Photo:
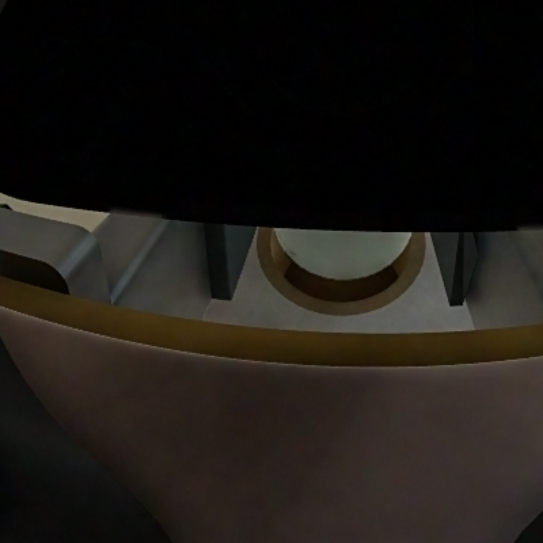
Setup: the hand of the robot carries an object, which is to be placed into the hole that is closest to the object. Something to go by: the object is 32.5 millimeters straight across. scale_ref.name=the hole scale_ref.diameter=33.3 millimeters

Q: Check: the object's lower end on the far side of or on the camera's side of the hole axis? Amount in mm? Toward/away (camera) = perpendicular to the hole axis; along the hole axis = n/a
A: Far side, 3.2 mm
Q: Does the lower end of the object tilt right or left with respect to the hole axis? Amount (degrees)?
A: Left, 0.1 deg
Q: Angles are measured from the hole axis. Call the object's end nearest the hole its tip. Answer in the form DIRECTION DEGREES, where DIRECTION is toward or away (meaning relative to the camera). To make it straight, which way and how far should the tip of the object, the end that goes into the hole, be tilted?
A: toward 10.8
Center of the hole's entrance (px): (341, 239)
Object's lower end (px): (343, 216)
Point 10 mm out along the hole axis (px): (341, 217)
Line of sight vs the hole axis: 30.6 deg
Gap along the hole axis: 5.8 mm
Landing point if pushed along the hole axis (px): (343, 228)
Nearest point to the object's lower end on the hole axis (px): (341, 227)
